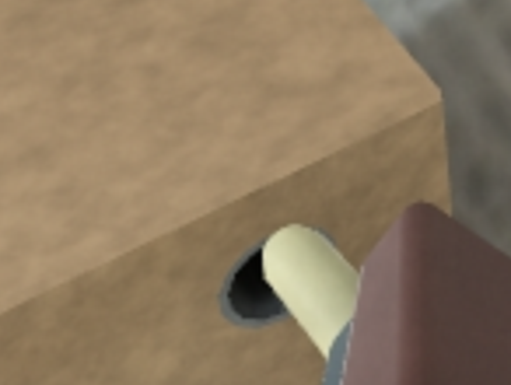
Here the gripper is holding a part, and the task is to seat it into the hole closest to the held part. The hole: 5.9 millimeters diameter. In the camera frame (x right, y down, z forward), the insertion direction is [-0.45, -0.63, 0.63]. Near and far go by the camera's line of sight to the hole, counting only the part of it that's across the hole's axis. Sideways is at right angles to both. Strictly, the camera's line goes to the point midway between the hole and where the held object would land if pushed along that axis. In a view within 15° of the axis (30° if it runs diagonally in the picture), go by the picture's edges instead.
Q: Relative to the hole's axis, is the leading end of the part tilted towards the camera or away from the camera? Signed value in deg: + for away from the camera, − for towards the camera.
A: -6

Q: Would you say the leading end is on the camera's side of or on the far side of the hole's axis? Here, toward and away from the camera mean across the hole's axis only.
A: Camera's side

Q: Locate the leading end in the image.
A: (282, 243)

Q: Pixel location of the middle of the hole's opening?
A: (278, 277)

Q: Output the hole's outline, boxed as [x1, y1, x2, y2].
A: [228, 234, 327, 320]

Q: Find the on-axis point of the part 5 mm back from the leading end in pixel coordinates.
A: (340, 312)

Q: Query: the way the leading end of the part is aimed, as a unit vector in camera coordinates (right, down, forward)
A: [-0.53, -0.64, 0.55]

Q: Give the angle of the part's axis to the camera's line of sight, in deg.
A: 59°

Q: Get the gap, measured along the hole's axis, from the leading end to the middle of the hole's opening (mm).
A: 3.8 mm

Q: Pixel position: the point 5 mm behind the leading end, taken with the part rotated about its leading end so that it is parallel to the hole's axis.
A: (332, 310)

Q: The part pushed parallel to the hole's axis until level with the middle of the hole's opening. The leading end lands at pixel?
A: (245, 194)
